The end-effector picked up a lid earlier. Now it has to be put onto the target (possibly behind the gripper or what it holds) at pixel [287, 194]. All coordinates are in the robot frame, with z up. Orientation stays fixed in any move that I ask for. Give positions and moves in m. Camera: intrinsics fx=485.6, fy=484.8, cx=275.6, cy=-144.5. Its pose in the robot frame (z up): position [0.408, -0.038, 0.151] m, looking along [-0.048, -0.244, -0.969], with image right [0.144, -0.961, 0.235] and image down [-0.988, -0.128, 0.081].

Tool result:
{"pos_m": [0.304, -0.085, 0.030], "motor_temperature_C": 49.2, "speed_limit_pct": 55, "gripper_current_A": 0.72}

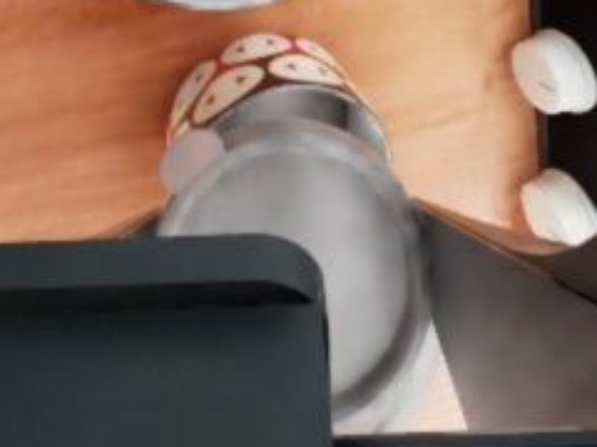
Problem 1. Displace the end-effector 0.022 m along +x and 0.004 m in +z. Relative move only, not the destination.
[0.022, 0.000, 0.004]
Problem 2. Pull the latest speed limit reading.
55%
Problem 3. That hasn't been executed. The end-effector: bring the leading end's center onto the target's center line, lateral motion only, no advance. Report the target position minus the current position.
[0.007, -0.002, 0.000]
